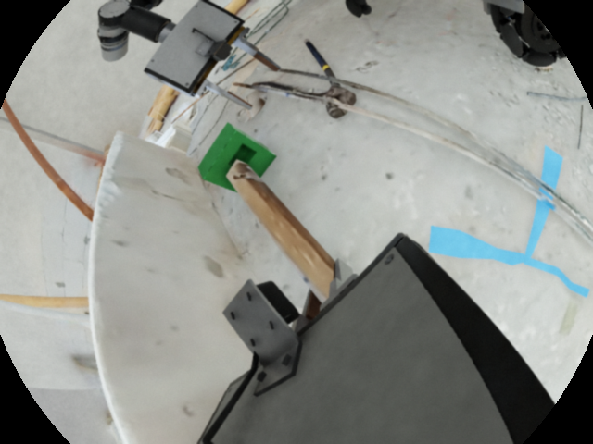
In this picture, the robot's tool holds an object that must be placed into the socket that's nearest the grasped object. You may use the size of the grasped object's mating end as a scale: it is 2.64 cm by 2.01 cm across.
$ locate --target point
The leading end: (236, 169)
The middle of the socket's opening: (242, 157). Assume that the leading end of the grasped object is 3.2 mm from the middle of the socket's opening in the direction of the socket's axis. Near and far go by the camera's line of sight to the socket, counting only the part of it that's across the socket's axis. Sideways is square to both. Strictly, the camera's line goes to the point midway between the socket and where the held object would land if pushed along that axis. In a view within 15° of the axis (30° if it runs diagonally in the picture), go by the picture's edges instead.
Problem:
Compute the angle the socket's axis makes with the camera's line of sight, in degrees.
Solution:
36 deg

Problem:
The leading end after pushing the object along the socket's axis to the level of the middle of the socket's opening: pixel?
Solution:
(235, 168)

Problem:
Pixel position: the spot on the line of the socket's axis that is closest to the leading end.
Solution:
(243, 158)

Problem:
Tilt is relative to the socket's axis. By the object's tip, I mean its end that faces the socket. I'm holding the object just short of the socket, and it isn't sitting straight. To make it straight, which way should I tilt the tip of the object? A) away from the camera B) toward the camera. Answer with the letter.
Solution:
A

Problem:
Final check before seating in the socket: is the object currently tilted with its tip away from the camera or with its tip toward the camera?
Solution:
It is tilted with its tip 3° toward the camera.

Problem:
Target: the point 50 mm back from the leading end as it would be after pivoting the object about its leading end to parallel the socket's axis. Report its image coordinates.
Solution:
(252, 191)

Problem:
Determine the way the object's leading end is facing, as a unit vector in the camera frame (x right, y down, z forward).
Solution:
[-0.56, -0.67, 0.49]

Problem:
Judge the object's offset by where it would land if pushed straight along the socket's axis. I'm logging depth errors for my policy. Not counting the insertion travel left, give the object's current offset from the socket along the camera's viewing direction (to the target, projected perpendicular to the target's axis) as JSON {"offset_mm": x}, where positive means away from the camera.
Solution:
{"offset_mm": 7.3}

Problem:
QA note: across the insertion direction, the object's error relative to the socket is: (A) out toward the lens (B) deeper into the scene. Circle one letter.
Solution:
B

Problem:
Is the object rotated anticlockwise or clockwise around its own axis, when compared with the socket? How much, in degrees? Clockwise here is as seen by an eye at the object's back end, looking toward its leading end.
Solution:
anticlockwise, 1 deg

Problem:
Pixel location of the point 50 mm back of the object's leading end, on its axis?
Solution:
(253, 192)
